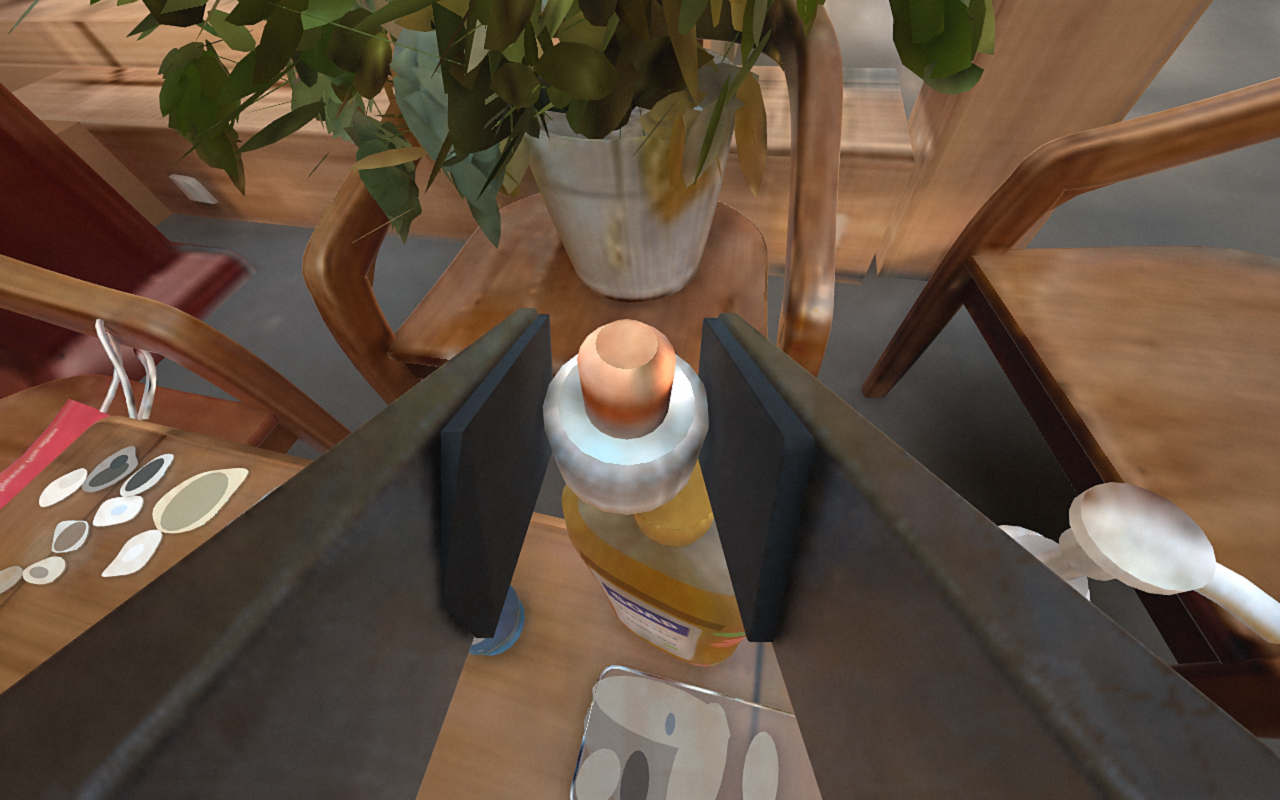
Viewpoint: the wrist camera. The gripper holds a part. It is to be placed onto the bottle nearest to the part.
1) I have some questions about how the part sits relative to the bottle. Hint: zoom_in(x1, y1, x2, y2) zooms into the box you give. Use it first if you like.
zoom_in(440, 230, 800, 590)
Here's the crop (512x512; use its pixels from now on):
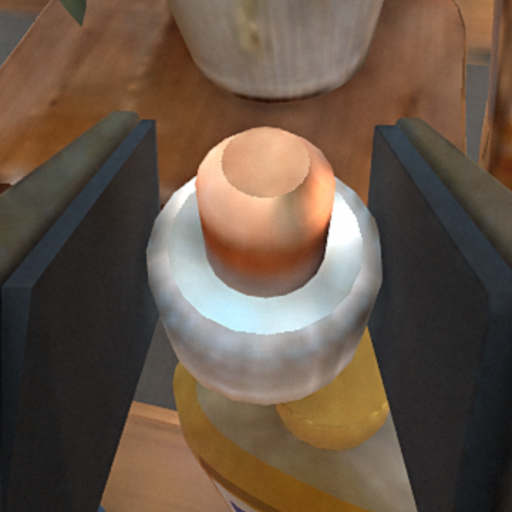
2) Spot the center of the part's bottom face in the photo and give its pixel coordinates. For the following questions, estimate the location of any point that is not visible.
[265, 304]
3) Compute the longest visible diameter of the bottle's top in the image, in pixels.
130 px
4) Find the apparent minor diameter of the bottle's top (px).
120 px
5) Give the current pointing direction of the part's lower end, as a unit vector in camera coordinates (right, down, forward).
[-0.03, 0.50, 0.86]
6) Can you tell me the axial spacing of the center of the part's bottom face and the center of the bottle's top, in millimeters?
28.7 mm
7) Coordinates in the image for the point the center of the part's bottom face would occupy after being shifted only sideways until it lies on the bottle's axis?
[332, 286]
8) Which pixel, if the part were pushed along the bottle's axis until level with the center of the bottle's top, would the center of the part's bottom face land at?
[278, 377]
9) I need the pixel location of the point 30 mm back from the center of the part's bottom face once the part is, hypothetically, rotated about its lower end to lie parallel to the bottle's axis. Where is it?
[242, 178]
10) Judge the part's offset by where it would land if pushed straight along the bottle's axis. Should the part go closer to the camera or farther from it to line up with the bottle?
Farther
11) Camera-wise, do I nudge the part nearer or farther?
farther
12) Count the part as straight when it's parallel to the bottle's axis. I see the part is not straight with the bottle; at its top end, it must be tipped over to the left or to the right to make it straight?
It must be tipped to the left.
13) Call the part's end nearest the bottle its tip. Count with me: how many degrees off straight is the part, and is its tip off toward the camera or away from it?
5 degrees, away from the camera.
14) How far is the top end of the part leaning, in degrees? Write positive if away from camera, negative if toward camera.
-5°
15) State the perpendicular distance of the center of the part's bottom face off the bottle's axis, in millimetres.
10.8 mm
